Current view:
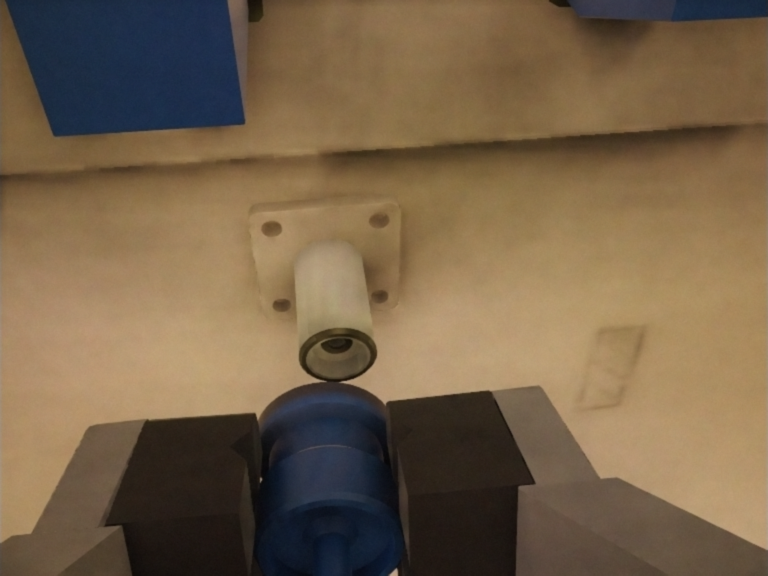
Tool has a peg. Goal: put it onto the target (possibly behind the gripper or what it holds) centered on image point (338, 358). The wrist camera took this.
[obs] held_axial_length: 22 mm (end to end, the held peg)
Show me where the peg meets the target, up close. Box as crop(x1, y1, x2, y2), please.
crop(120, 146, 550, 576)
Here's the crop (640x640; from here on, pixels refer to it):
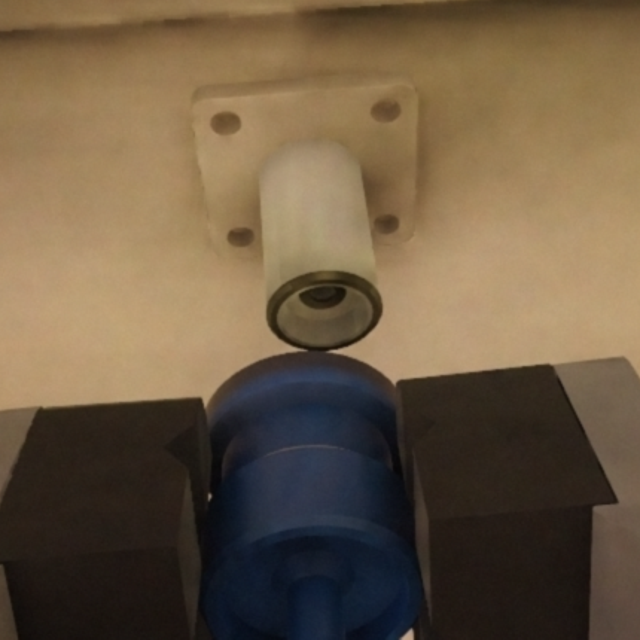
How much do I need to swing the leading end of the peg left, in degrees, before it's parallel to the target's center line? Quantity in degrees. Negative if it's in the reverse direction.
1
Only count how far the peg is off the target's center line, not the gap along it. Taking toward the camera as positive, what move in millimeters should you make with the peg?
3.8 mm
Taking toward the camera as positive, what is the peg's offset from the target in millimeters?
-3.8 mm
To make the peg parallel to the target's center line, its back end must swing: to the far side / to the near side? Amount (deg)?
Far side, 13°
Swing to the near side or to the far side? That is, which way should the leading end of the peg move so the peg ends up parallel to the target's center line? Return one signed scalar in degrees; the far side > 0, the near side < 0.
-13
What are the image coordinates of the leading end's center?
(305, 428)
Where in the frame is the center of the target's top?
(325, 316)
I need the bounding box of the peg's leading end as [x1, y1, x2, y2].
[199, 345, 408, 503]
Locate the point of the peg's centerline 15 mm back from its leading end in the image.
(314, 605)
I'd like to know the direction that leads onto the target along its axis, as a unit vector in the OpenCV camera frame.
[-0.12, -0.69, 0.72]
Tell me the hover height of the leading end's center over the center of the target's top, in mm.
6.7 mm
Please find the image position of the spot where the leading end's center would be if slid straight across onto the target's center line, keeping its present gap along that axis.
(333, 391)
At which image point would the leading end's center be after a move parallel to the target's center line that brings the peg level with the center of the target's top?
(299, 353)
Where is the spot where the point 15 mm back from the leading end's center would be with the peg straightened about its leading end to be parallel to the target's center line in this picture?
(322, 636)
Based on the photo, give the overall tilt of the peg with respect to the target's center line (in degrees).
13°
